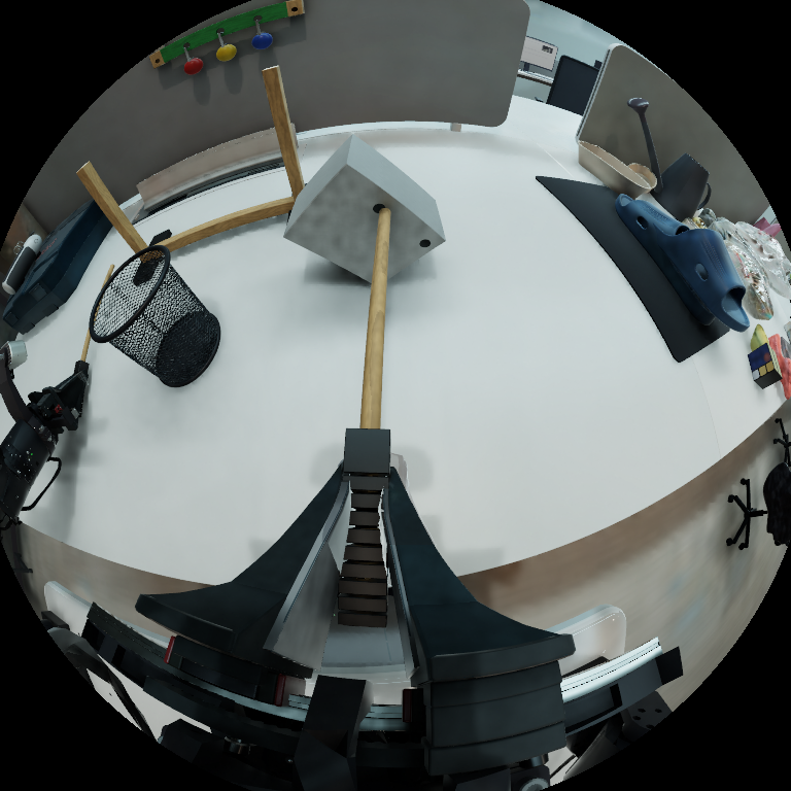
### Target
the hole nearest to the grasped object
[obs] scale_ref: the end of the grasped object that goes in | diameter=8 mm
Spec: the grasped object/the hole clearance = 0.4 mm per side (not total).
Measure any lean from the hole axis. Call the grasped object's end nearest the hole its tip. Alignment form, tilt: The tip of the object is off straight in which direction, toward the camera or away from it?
The tip is off straight by 5° away from the camera.

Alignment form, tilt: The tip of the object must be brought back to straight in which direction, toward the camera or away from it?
The tip must be brought back 5° toward the camera.

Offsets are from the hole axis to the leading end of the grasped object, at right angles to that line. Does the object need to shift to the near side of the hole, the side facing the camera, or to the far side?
near

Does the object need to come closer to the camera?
Yes.

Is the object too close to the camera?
No.

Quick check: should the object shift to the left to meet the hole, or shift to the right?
It should shift to the left.

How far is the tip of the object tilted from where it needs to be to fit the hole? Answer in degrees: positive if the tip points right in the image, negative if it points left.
+4°

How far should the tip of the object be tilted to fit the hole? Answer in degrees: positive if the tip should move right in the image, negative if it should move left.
-4°

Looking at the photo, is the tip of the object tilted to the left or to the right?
To the right.
